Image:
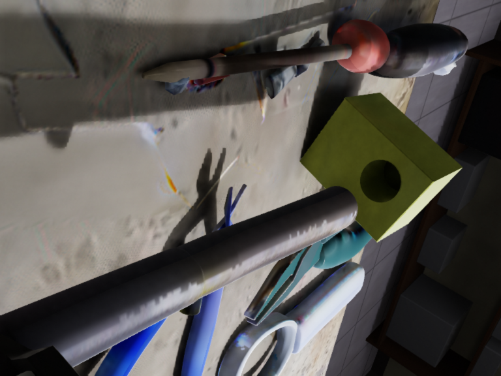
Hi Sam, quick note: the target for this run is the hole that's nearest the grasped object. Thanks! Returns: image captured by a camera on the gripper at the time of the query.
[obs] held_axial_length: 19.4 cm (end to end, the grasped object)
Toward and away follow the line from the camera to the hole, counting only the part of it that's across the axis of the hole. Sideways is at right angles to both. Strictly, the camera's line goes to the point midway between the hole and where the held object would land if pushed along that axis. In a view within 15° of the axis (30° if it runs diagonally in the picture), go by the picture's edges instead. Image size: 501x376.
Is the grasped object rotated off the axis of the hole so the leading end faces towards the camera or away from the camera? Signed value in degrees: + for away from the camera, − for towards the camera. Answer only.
-1

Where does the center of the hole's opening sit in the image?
(379, 181)

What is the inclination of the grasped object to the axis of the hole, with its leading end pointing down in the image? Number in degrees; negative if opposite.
0

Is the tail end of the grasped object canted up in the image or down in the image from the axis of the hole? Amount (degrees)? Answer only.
0°

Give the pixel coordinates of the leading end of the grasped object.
(338, 206)

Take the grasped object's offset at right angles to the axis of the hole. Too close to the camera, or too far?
Too far.

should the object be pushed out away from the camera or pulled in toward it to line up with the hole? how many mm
pulled in toward the camera, 3.6 mm

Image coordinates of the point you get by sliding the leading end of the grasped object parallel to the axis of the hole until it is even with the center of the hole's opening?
(375, 190)

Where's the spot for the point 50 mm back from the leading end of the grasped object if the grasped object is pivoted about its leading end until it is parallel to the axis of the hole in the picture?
(263, 239)

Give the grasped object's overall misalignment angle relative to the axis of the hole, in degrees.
1°
